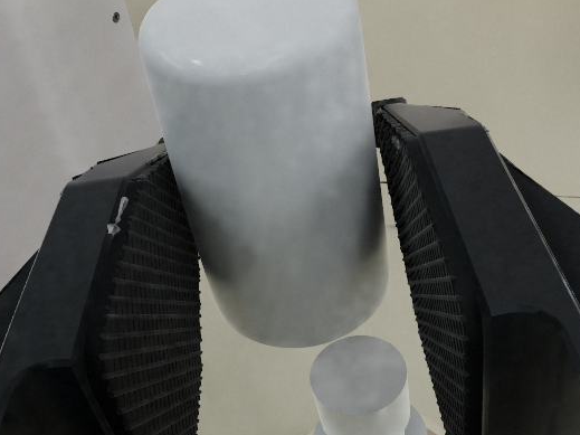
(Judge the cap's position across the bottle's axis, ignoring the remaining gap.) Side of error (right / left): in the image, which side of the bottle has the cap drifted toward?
Left

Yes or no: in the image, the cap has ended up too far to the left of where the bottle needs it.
Yes

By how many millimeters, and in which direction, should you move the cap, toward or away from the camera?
5.7 mm toward the camera
